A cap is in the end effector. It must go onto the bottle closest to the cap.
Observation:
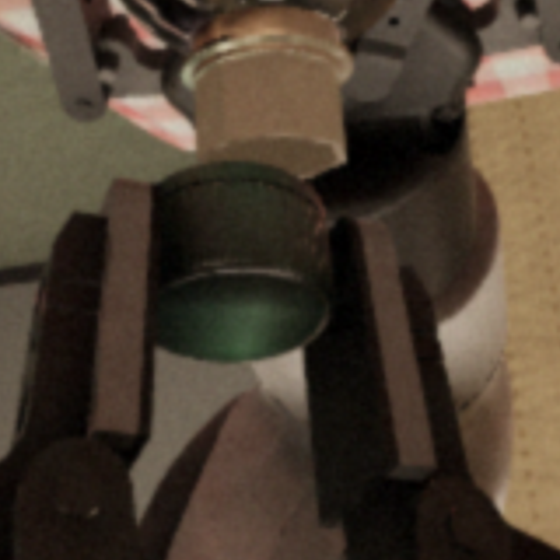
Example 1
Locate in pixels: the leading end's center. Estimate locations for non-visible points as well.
x=230, y=218

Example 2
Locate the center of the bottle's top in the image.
x=272, y=159

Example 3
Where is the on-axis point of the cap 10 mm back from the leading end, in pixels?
x=231, y=274

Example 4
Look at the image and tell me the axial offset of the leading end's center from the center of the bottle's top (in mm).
8.3

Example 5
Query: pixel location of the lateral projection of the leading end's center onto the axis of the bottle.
x=275, y=211

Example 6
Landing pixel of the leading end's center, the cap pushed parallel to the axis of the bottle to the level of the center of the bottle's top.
x=228, y=167

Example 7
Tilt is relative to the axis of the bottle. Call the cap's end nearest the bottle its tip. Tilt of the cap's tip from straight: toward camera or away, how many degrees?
Away, 20°
